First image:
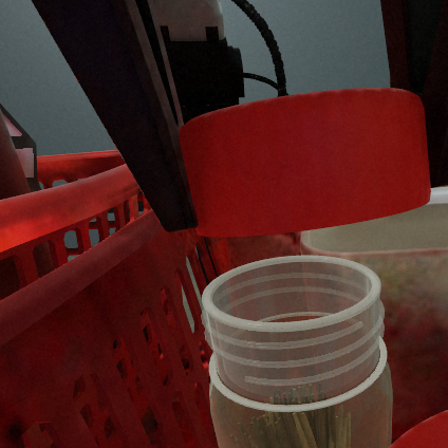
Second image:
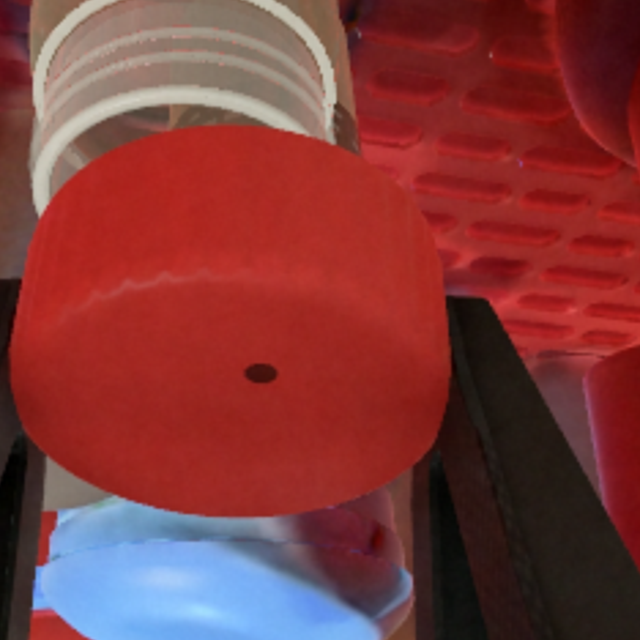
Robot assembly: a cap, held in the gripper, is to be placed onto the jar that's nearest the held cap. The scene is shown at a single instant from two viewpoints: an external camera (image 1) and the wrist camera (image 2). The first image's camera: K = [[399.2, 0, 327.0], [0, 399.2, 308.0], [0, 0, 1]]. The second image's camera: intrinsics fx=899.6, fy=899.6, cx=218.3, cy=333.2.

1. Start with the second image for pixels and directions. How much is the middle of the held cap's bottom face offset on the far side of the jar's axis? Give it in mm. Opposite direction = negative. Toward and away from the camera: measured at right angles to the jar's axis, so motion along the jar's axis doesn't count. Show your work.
The second image: leading end at (233, 287), jar at (183, 205)
The first image: leading end at (313, 212), jar at (292, 282)
Let g be the gap along the axis, d the offset away from the second image's camera, and s the offset to the right in the second image
s ≈ 5.4 mm
In the second image it looks 8.4 mm out along the axis: 0.77 g + 0.64 d - 0.02 s = 8.4
In the first image it looks 12.7 mm out along the axis: 0.92 g - 0.38 d + 0.04 s = 12.7
Solving: g = 12.7 mm, d = -2.0 mm
Answer: -2.0
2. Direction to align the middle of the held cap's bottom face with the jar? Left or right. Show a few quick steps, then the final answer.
Leading end at (233, 287), jar at (183, 205)
Gap along the axis ≈ 12.7 mm
Pushed straight on, it lands at (231, 194)
Its miss has a component of 47.2 px right
Scale that way ≈ 8.78 px/mm
Offset = 47.2 / 8.78 = 5.4 mm
Answer: Left
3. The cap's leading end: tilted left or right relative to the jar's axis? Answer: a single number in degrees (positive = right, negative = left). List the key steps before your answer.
Leading end at (233, 287)
10 mm back along its center line: (229, 362)
If it were straight, that would be at (235, 370)
The difference has a component of 5.6 px left
At about 10.08 px/mm, that's 5.6 / 10.08 = 0.6 mm
Its tail end leans asin(0.6 / 10) = 3° that way, so its leading end points right
Answer: 3
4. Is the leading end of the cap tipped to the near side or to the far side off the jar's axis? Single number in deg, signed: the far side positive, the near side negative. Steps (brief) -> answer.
Leading end at (233, 287)
10 mm back along its center line: (229, 362)
If it were straight, that would be at (235, 370)
The difference has a component of 6.5 px to the near side
At about 4.97 px/mm, that's 6.5 / 4.97 = 1.3 mm
Its tail end leans asin(1.3 / 10) = 7° that way, so its leading end points to the far side
Answer: 7
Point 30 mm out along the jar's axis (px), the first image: (275, 111)
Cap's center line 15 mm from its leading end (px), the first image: (300, 125)
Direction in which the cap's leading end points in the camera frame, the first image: [0.13, 0.93, 0.34]
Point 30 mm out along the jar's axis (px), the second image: (181, 445)
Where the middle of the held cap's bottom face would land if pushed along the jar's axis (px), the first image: (317, 276)
